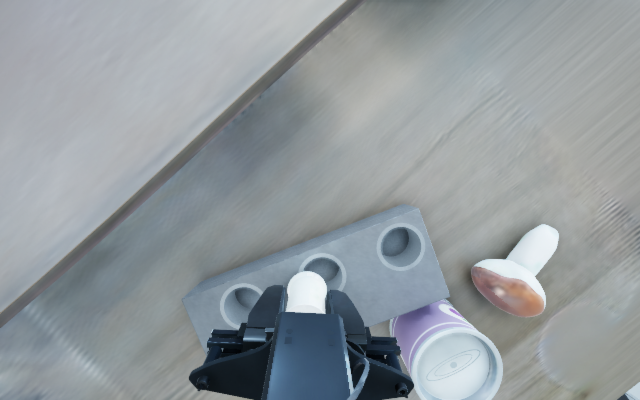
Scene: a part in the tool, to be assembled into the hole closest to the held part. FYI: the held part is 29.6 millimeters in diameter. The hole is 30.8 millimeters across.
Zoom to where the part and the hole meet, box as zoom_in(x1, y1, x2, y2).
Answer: zoom_in(230, 220, 360, 350)
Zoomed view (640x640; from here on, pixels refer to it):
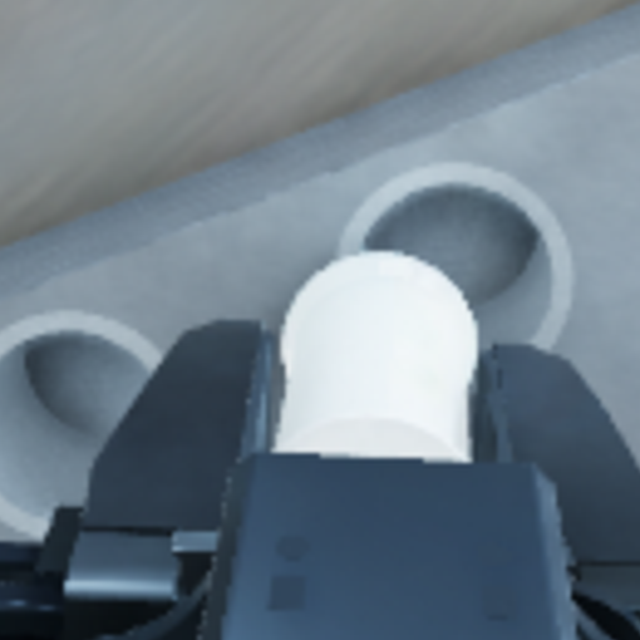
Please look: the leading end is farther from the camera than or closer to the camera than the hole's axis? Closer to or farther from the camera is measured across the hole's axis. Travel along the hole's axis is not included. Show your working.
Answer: Leading end at (379, 343), hole at (453, 281)
Gap along the axis ≈ 1.4 mm
Pushed straight in, it lands at (380, 339)
Its miss has a component of 59.8 px farther from the camera
Scale that way ≈ 6.29 px/mm
Offset = 59.8 / 6.29 = 9.5 mm
=> farther
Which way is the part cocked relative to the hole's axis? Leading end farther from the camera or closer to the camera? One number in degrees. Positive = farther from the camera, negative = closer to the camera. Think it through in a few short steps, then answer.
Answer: If it were straight, the part would be seen about 22° from end-on
It's seen about 26° from end-on
Its tail end leans 26 - 22 = 4° farther from the camera, so its leading end points closer to the camera
=> -4
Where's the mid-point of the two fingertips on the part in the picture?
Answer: (371, 396)
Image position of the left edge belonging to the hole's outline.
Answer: (353, 279)
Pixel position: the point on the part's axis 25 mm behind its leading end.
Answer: (374, 428)
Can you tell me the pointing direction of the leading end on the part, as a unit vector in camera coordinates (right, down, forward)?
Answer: [-0.01, -0.15, 0.99]
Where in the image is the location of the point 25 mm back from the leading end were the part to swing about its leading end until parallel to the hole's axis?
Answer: (373, 415)
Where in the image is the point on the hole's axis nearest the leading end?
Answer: (453, 284)
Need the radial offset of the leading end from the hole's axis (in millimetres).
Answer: 14.7 mm
